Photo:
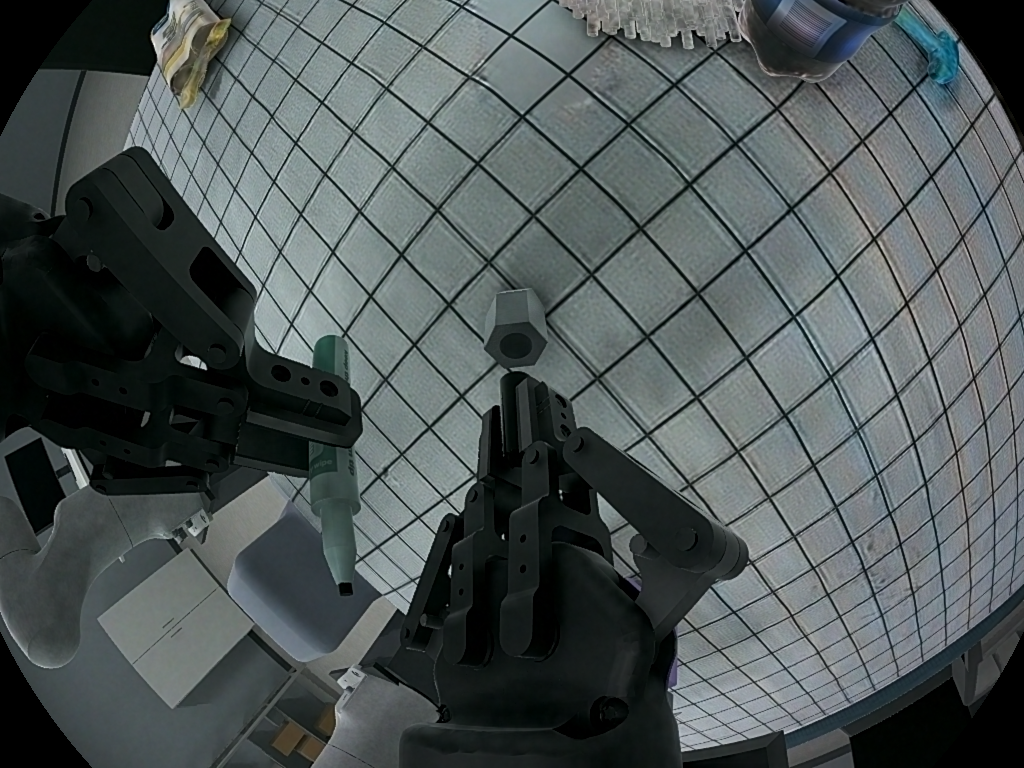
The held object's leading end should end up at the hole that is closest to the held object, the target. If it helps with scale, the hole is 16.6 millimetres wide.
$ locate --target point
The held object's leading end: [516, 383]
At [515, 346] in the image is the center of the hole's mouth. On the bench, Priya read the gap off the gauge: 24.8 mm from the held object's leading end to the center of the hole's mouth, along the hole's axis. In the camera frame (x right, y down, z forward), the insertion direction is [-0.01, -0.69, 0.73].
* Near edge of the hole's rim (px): [515, 332]
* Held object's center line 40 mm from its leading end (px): [521, 454]
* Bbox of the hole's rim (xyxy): [499, 332, 532, 358]
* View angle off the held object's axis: 44°
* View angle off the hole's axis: 38°
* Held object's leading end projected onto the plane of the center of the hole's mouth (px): [515, 349]
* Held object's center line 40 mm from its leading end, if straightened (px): [518, 454]
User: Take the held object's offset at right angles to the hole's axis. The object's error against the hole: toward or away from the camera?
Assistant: Away
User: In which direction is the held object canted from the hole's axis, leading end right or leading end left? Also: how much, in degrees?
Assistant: Left, 1°
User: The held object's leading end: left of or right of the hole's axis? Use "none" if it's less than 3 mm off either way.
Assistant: none
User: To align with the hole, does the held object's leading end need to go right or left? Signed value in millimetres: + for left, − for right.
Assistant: -0.4
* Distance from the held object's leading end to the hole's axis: 2.4 mm
